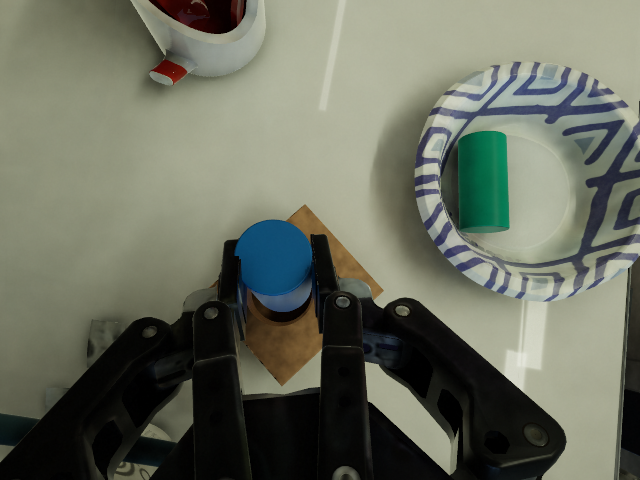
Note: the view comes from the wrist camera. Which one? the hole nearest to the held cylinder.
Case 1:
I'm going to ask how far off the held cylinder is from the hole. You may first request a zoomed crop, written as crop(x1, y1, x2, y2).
crop(210, 200, 350, 340)
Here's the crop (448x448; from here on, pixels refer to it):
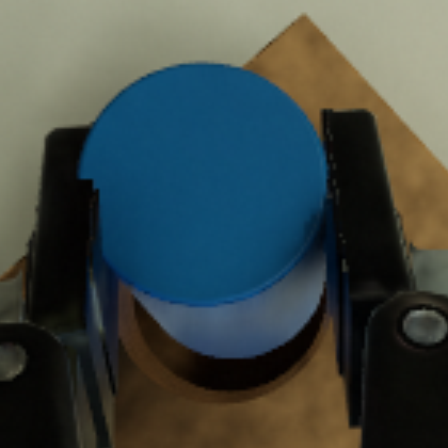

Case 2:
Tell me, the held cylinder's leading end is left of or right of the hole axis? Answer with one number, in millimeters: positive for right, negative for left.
1.6

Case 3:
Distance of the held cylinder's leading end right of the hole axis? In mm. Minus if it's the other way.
1.6

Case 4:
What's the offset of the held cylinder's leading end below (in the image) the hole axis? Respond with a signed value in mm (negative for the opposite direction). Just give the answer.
-4.0

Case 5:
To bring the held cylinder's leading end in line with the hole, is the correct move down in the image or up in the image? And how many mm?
down, 4.0 mm

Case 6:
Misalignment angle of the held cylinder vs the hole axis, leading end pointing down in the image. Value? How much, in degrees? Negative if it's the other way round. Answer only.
9

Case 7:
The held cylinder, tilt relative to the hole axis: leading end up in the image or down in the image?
down

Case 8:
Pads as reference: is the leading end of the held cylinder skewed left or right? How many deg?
right, 2°

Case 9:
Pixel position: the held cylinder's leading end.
(232, 265)

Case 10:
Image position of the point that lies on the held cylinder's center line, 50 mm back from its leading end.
(214, 192)

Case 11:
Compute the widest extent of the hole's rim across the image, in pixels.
226 px

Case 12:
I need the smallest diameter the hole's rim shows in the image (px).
221 px

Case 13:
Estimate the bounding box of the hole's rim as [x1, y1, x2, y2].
[110, 179, 334, 404]

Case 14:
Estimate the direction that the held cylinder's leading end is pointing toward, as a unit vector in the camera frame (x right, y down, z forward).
[-0.04, 0.29, 0.96]

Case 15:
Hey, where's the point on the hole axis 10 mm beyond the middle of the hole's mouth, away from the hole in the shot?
(220, 289)

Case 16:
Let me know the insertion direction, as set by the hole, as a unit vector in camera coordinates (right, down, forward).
[-0.06, 0.14, 0.99]

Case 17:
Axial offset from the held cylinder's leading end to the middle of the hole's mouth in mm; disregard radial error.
Can't tell exactly from nearly end-on: about 0 to 6 mm. A look from the side would help.

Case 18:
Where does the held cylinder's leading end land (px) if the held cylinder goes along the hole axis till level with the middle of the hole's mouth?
(233, 265)
